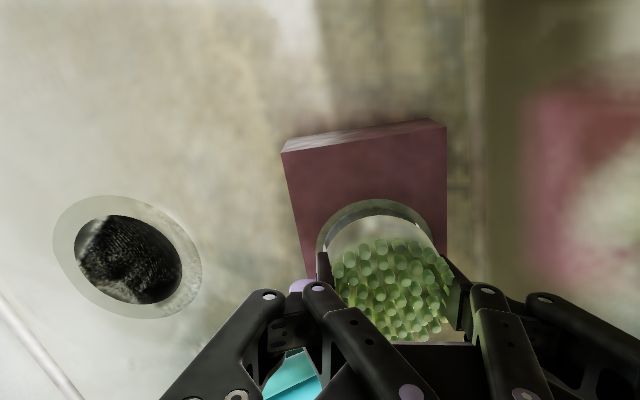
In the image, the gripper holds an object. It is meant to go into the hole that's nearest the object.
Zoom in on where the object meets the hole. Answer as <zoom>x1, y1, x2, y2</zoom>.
<zoom>280, 180, 470, 370</zoom>
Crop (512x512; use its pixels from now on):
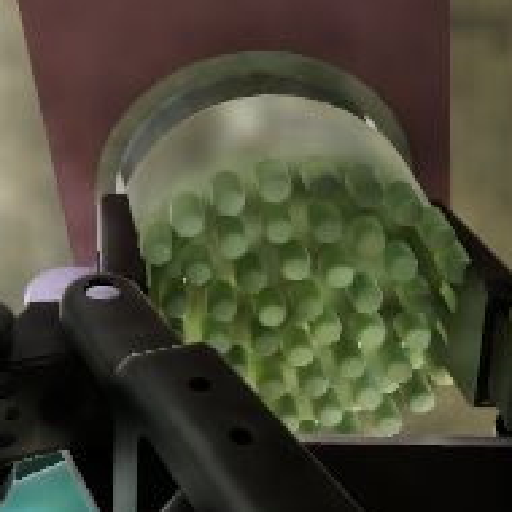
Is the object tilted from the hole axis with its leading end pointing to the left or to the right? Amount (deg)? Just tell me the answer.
Left, 1 degree
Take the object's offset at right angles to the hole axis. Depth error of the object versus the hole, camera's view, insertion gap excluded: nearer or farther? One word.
nearer
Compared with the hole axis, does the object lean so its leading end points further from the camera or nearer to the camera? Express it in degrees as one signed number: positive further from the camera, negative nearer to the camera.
-1
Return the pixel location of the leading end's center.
[261, 216]
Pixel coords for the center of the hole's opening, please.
[252, 195]
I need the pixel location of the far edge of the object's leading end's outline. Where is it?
[287, 322]
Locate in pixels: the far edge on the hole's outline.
[279, 301]
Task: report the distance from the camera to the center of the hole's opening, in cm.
19.6 cm
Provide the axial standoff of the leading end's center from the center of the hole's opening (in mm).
15.8 mm
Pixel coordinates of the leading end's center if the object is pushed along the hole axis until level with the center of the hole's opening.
[251, 176]
